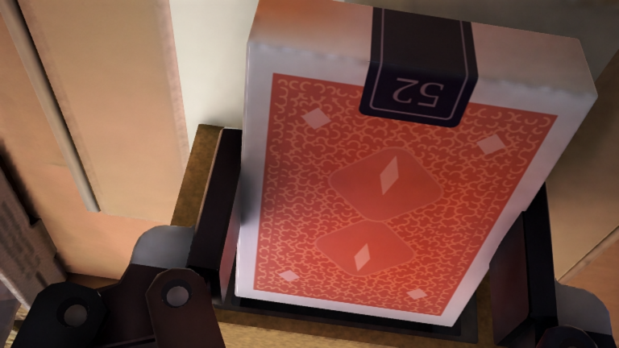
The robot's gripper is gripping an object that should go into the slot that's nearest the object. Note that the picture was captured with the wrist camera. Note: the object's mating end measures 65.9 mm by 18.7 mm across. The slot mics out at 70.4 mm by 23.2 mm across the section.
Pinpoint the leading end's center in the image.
(345, 286)
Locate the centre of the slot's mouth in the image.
(348, 286)
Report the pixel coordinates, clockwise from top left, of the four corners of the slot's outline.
(243, 237), (459, 268), (461, 338), (230, 305)
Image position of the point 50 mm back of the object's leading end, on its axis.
(377, 180)
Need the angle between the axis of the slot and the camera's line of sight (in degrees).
25 degrees
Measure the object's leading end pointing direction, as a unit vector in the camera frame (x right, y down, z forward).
[-0.11, 0.66, 0.74]
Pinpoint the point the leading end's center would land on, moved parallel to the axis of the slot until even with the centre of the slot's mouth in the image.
(344, 289)
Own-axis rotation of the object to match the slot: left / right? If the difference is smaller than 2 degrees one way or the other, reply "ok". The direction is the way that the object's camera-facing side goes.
ok
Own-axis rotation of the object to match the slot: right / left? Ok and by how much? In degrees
0 degrees
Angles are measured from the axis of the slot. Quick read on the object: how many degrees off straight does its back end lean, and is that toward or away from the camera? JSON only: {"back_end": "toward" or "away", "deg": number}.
{"back_end": "away", "deg": 8}
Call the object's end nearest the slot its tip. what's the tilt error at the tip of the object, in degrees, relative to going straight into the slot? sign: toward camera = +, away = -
+8°
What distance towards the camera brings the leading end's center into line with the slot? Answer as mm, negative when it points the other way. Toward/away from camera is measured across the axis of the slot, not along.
-1.6
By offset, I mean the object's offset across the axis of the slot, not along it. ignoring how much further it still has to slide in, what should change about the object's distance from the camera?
make it farther
